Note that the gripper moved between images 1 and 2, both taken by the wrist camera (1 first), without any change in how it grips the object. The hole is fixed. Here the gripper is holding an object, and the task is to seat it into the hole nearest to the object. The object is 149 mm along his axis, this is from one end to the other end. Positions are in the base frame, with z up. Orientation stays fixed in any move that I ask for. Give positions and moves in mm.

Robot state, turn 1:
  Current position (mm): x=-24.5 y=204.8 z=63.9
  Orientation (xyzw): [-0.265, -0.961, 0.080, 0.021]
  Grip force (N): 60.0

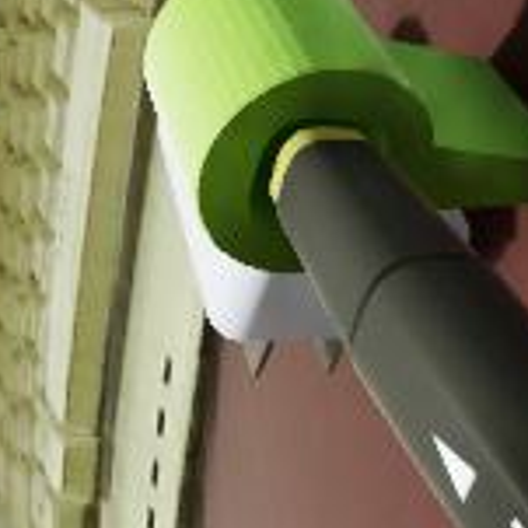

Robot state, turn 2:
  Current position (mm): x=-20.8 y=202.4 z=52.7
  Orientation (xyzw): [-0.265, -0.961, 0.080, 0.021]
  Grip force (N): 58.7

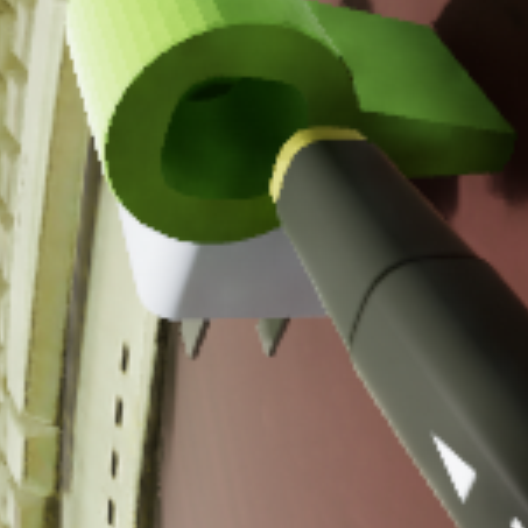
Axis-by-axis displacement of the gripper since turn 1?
x=3.7 y=-2.4 z=-11.2
